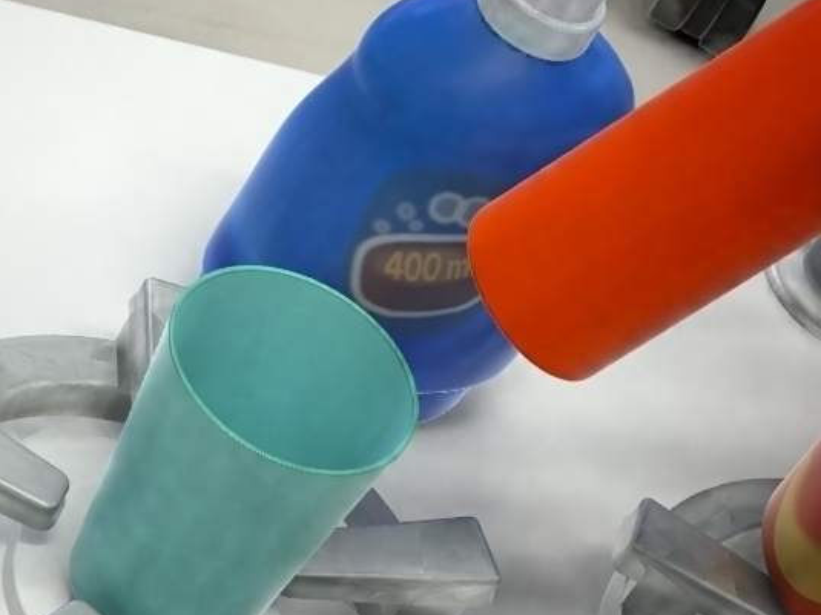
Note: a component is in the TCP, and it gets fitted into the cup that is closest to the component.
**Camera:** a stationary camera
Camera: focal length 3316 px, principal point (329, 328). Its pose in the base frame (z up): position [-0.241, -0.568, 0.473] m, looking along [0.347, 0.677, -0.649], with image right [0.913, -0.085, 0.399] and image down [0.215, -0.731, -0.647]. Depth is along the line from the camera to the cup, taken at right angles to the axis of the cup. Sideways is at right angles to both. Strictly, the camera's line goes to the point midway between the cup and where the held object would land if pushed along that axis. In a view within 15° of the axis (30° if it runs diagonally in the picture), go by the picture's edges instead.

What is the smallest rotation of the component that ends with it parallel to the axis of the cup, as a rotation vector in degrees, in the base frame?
[-4, -22, 0]

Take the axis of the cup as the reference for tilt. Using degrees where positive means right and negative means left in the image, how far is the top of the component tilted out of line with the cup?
21.2°

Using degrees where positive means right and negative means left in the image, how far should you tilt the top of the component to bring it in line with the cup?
-21.2°

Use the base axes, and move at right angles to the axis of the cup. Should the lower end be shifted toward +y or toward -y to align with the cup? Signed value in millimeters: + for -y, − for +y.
-4.8

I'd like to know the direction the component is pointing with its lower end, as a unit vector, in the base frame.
[-0.37, 0.07, -0.93]

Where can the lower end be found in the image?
(531, 295)

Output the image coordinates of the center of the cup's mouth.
(295, 368)

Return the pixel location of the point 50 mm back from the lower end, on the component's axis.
(756, 153)

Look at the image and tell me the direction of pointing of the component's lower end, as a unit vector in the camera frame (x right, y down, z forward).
[-0.72, 0.47, 0.52]

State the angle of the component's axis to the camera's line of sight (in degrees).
62.0°

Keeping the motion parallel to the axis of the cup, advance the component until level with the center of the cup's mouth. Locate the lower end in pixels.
(446, 421)

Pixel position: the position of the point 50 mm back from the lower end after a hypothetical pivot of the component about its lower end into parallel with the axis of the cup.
(665, 96)
